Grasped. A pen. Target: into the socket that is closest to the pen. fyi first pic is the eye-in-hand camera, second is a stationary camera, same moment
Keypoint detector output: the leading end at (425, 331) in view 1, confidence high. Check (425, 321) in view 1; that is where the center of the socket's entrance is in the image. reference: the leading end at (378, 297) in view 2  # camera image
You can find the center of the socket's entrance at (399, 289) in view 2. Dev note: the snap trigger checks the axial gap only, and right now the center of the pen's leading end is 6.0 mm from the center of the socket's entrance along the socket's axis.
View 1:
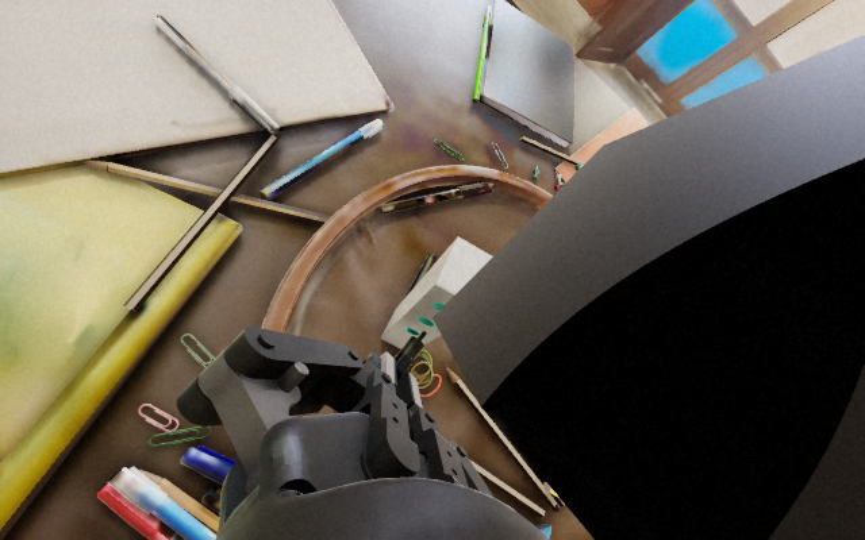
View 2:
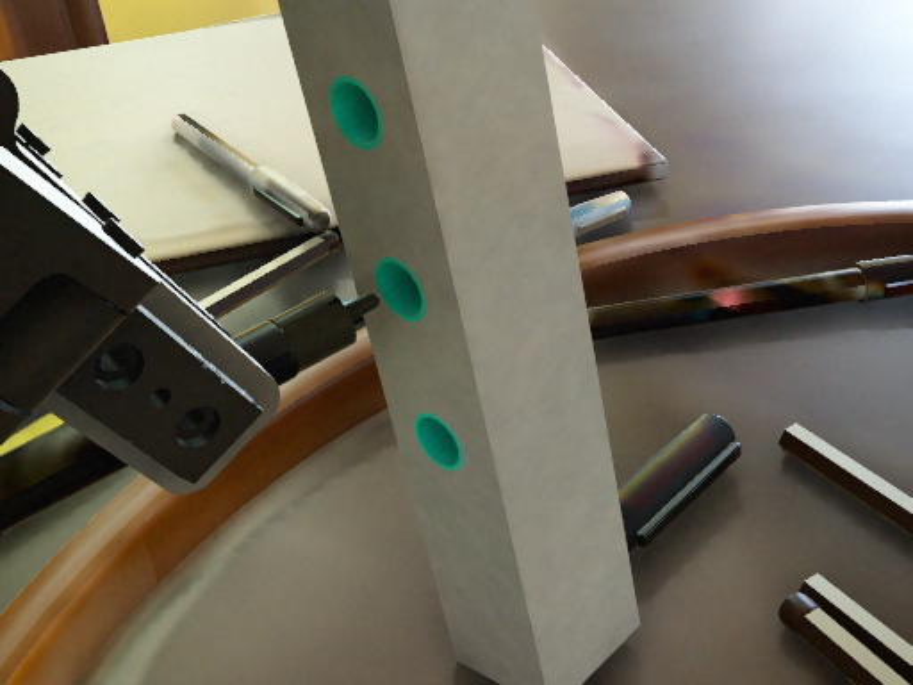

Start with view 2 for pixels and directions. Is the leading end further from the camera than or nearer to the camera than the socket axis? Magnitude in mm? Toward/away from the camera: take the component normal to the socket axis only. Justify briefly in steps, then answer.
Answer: View 2: leading end at (378, 297), socket at (399, 289)
View 1: leading end at (425, 331), socket at (425, 321)
Let g be the gap along the axis, d the offset away from view 2's camera, and s the offset downward in view 2
s ≈ -0.8 mm
In view 2 it looks 3.5 mm out along the axis: 0.83 g + 0.55 d = 3.5
In view 1 it looks 2.3 mm across the axis (right is positive): -0.94 d + 0.35 s = 2.3
Solving: g = 6.0 mm, d = -2.7 mm
=> 2.7 mm nearer
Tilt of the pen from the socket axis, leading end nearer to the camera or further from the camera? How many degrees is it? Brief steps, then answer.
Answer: If it were straight, the pen would be seen about 58° from end-on
It's seen about 70° from end-on
Its back end leans 70 - 58 = 12° further from the camera, so its leading end points nearer to the camera
=> 12° nearer
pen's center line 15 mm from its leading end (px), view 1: (409, 352)
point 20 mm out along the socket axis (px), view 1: (411, 352)
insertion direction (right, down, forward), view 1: [0.39, -0.80, 0.45]
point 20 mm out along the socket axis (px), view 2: (309, 346)
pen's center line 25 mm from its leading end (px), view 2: (242, 367)
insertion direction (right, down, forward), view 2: [0.68, -0.47, 0.56]
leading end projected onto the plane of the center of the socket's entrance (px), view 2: (405, 280)
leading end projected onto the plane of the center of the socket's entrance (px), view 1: (429, 322)
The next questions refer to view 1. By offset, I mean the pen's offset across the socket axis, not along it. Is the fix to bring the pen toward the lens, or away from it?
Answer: Away from the lens, 1.7 mm.
